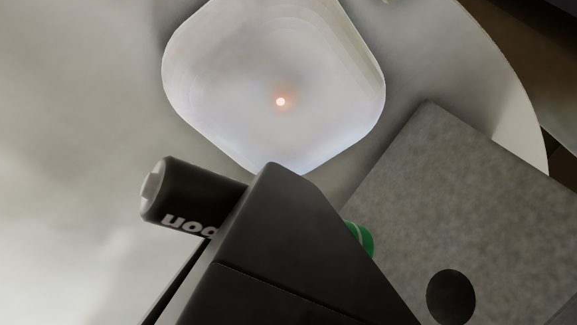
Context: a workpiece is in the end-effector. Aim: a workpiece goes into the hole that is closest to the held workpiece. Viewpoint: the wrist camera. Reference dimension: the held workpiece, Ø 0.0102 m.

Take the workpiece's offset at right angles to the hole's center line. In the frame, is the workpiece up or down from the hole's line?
It's up from the line in the frame.
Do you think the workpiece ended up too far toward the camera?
No
